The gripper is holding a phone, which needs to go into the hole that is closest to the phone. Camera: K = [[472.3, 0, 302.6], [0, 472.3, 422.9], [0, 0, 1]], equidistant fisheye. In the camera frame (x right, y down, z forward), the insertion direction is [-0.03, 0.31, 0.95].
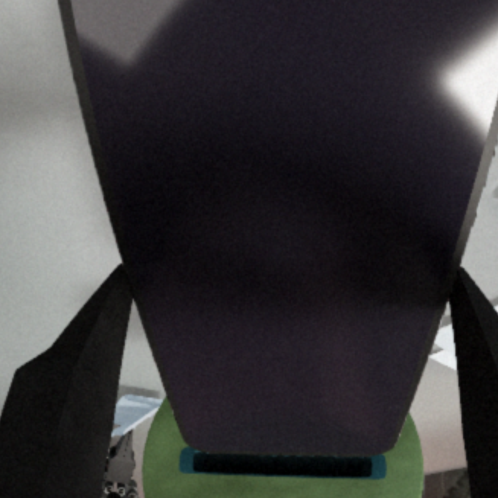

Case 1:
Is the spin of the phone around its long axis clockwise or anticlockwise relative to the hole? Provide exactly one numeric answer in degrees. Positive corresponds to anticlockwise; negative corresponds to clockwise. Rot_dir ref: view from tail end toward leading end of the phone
0
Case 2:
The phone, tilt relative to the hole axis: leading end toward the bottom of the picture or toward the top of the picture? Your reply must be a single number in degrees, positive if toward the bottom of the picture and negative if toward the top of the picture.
+14
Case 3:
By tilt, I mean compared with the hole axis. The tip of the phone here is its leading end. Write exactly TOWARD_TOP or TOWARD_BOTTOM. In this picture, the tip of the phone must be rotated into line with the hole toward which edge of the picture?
TOWARD_TOP
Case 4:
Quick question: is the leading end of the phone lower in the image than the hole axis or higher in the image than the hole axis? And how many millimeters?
0.0 mm
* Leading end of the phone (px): (289, 446)
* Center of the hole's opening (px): (282, 463)
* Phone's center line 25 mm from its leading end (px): (289, 404)
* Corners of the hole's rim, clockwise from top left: (193, 448), (372, 454), (372, 477), (191, 471)
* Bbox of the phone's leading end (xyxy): [198, 434, 381, 458]
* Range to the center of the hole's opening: 18.4 cm
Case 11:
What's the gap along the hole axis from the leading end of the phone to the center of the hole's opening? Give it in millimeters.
Can't tell exactly from nearly end-on: about 9 to 28 mm. A side view would help.
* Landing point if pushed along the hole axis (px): (289, 463)
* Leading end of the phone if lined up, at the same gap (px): (281, 446)
